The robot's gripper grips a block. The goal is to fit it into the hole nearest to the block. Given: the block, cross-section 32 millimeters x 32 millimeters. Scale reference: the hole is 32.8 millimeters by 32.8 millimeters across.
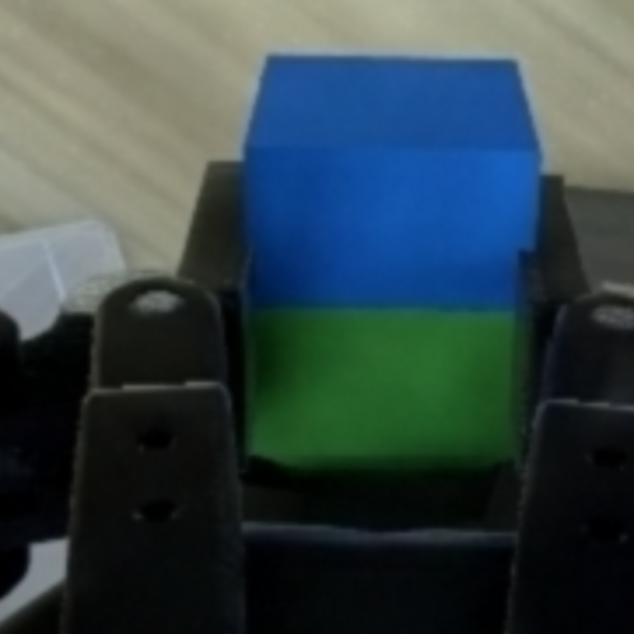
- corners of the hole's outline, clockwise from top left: (297,358), (524,388), (483,520), (217,480)
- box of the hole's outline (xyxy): [217, 358, 524, 520]
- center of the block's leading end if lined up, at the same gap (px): (381,411)
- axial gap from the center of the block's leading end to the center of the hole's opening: 3.0 mm
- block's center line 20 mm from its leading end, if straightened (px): (388,275)
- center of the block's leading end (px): (384,418)
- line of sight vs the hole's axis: 60°
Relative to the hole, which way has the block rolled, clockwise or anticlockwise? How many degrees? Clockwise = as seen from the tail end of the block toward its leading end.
14° anticlockwise
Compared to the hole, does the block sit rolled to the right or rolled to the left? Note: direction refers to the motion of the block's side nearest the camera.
right
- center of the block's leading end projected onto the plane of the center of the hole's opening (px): (384,439)
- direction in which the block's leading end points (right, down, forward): [-0.03, 0.94, 0.35]
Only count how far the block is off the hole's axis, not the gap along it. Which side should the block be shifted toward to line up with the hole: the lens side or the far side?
the far side
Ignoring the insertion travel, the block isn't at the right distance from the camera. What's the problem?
It's too close to the camera.
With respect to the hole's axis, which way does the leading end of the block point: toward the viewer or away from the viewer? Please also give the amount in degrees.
2° away
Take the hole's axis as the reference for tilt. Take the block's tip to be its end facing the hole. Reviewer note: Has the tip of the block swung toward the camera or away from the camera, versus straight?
The tip has swung 2° away from the camera.
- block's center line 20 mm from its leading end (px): (388,278)
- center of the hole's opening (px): (381,431)
